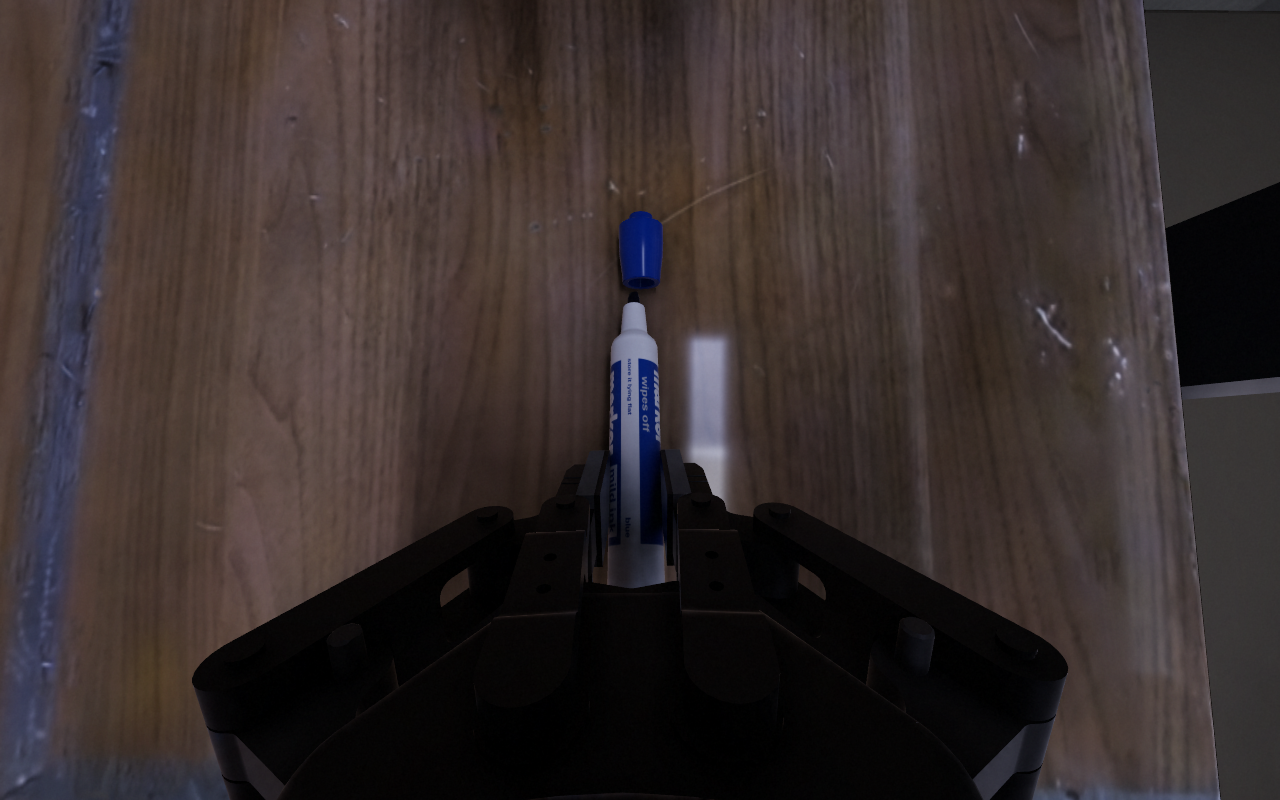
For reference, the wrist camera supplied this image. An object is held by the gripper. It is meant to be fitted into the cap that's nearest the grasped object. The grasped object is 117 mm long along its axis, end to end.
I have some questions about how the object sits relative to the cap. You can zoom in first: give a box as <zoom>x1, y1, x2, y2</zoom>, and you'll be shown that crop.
<zoom>580, 250, 690, 360</zoom>
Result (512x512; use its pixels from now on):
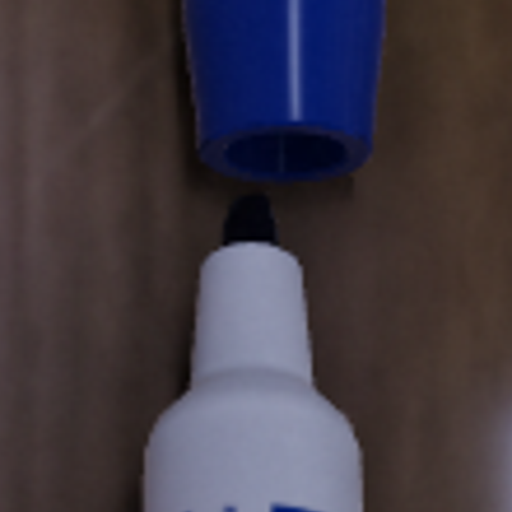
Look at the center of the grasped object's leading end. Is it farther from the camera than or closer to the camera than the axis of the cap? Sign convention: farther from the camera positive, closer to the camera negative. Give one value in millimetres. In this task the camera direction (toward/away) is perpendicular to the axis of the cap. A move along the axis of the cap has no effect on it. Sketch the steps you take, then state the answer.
Leading end at (244, 191), cap at (286, 155)
Gap along the axis ≈ 2.1 mm
Pushed straight in, it lands at (243, 168)
Its miss has a component of 12.8 px farther from the camera
Scale that way ≈ 3.92 px/mm
Offset = 12.8 / 3.92 = 3.3 mm
So: +3.3
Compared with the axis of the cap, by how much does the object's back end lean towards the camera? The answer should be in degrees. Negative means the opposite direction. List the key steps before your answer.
If it were straight, the object would be seen about 71° from end-on
It's seen about 54° from end-on
Its back end leans 71 - 54 = 17° closer to the camera, so its leading end points farther from the camera
So: +17
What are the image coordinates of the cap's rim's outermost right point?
(347, 154)
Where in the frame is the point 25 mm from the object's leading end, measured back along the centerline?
(245, 439)
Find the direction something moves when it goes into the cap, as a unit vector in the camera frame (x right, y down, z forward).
[-0.01, -1.00, 0.09]
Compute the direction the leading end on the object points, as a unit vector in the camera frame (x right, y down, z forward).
[-0.01, -0.92, 0.38]
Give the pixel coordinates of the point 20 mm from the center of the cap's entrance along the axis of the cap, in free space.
(288, 380)
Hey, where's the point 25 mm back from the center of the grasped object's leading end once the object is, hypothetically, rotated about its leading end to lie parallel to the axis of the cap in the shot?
(246, 469)
